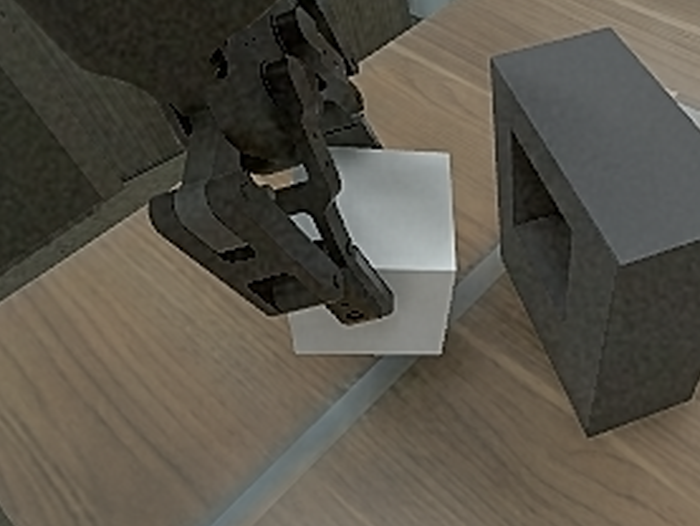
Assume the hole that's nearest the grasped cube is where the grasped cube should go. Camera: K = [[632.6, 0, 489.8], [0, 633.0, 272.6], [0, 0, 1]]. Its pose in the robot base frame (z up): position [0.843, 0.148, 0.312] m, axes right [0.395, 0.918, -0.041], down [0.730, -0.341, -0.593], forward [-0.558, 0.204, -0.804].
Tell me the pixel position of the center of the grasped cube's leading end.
(445, 256)
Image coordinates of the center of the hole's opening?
(538, 228)
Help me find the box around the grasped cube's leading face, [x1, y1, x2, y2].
[436, 152, 456, 355]
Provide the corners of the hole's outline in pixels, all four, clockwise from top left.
(510, 127), (572, 231), (564, 324), (513, 226)
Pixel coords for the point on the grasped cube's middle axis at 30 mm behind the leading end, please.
(378, 254)
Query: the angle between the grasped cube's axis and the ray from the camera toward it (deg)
84°
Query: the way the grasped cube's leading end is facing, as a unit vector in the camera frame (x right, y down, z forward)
[0.99, 0.03, 0.17]
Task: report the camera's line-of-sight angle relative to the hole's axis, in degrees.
75°
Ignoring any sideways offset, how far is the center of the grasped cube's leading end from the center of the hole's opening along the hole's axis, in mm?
43.8 mm
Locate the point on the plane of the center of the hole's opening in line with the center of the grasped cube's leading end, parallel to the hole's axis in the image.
(534, 228)
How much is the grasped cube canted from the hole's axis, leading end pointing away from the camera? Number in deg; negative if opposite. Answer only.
0
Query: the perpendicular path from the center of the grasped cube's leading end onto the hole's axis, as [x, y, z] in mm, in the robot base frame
[4.4, -0.3, 5.1]
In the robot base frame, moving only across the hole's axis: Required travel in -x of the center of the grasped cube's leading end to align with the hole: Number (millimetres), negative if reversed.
-4.4
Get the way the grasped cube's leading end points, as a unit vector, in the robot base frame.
[0.31, 0.93, -0.19]
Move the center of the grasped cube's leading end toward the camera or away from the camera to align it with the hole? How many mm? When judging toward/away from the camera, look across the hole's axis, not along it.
Can't tell exactly from this view: probably between 14.0 mm toward and 5.0 mm away. A closer look or another angle would help.
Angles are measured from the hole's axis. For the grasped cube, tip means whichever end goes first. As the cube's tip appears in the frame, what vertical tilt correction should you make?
Tip tilted up
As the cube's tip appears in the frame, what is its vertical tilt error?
Tip tilted down
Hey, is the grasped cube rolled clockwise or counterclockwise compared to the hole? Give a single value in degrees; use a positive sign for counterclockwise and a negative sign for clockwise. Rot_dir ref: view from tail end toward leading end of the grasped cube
-3
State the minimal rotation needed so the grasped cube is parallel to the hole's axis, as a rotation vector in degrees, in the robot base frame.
[11, -1, 15]
